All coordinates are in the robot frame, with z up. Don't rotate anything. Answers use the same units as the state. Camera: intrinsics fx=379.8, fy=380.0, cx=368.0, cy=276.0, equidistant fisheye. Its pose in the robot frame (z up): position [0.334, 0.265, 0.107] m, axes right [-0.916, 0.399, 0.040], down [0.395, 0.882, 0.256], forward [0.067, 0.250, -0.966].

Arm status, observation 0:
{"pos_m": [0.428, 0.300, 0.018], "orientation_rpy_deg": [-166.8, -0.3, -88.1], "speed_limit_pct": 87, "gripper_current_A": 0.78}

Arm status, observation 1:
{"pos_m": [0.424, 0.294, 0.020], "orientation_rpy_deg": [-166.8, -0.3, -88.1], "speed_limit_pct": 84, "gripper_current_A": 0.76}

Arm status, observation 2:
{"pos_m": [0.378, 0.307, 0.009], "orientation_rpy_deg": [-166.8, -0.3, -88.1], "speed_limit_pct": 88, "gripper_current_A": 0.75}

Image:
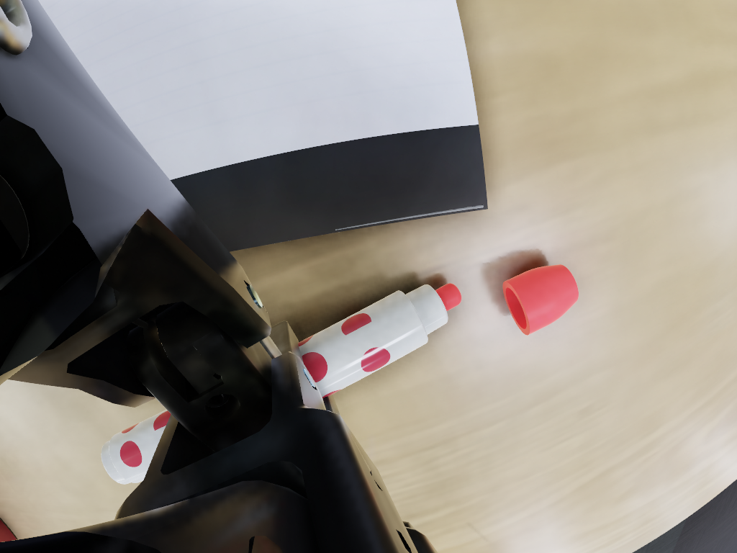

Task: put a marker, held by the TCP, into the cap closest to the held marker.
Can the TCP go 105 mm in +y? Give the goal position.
[0.378, 0.412, 0.009]

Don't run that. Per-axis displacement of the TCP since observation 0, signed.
[-0.050, 0.007, -0.009]

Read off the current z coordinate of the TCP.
0.009

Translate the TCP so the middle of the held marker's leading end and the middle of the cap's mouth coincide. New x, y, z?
[0.364, 0.318, 0.013]
